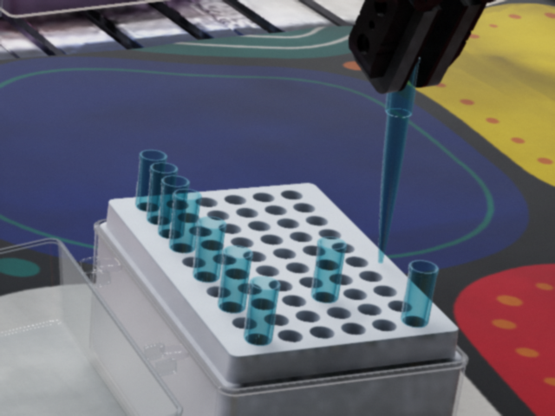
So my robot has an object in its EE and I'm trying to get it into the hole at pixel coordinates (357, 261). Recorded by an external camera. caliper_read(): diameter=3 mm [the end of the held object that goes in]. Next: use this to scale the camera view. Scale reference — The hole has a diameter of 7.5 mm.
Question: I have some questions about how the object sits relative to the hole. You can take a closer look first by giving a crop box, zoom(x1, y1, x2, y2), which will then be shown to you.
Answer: zoom(320, 180, 440, 300)
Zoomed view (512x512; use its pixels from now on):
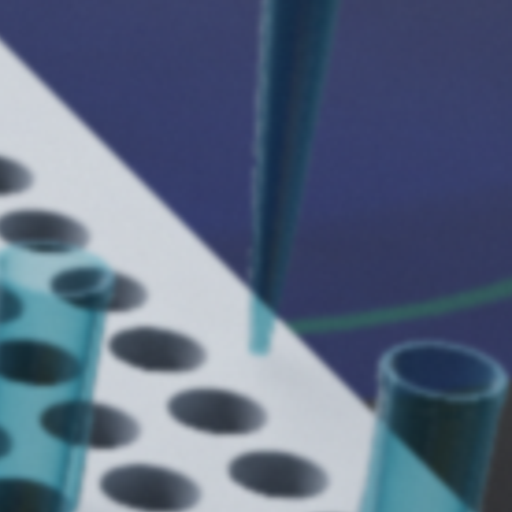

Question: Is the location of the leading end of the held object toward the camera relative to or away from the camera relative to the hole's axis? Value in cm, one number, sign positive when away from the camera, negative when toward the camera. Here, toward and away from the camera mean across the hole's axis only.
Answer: 0.13

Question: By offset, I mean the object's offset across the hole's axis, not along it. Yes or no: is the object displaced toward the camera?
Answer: No

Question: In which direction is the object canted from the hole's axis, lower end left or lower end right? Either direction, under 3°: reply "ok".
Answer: ok
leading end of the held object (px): (258, 352)
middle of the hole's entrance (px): (158, 349)
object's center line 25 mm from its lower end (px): (295, 49)
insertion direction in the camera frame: [-0.10, 0.90, 0.41]
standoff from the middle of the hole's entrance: 0.02 cm
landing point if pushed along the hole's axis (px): (258, 355)
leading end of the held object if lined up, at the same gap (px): (158, 346)
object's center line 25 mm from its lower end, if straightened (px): (299, 54)
